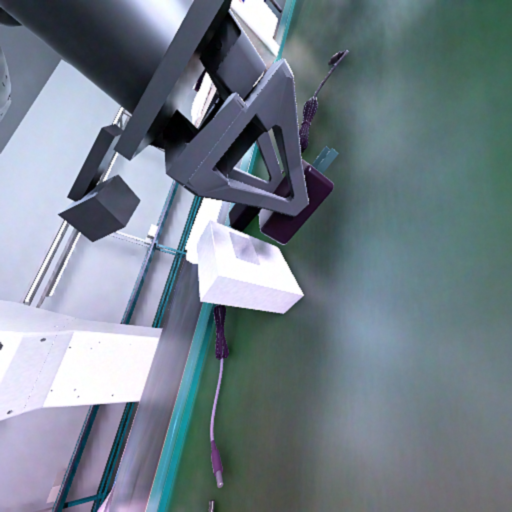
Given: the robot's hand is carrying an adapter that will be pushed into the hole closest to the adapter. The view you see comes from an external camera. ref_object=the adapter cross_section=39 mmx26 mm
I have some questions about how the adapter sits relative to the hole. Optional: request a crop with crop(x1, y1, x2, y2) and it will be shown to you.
crop(180, 120, 370, 310)
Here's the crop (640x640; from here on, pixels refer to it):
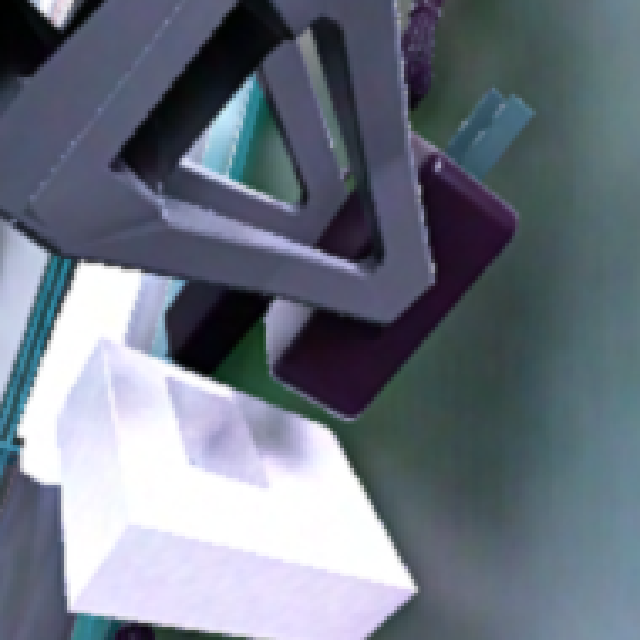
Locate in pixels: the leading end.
x=303, y=371
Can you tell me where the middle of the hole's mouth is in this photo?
x=216, y=431
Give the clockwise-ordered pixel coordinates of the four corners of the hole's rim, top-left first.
x=163, y=374, x=238, y=403, x=273, y=492, x=188, y=466
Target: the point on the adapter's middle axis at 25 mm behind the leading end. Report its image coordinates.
x=361, y=295
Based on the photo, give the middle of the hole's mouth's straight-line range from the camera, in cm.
18.0 cm
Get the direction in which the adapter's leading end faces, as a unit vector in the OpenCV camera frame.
[-0.55, 0.69, 0.47]
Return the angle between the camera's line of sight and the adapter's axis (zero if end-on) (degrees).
71°
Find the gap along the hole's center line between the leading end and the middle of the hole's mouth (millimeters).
27.4 mm
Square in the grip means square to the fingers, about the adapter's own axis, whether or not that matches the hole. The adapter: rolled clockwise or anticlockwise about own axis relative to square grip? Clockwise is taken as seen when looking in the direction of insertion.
clockwise
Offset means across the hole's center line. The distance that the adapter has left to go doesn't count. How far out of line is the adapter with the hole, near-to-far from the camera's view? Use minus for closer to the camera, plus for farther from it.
+5.2 mm
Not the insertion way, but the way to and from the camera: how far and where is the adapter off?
5.2 mm too far from the camera
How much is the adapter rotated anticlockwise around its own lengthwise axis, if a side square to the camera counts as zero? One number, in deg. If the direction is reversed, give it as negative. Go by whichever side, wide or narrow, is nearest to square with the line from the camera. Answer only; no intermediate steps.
20
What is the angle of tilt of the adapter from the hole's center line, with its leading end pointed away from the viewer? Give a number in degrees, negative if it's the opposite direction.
1
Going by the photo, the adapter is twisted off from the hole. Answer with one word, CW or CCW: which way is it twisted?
CW
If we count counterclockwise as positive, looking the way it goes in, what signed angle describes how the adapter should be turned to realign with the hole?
16°
